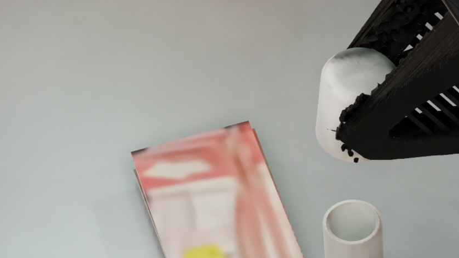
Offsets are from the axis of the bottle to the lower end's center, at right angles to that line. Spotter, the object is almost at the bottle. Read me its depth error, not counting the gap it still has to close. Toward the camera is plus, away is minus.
-3.4 mm
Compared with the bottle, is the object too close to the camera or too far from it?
Too far
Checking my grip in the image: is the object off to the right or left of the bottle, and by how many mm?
Right, 2.0 mm
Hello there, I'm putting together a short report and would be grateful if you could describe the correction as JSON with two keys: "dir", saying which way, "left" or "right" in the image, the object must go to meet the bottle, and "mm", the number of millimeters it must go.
{"dir": "left", "mm": 2.0}
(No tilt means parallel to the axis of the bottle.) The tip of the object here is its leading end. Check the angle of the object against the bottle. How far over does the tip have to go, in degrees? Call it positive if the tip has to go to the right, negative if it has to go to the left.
+6.3°
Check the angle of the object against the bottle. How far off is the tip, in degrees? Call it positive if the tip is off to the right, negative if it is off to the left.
-6.3°
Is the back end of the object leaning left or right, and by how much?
Right, 6.3°
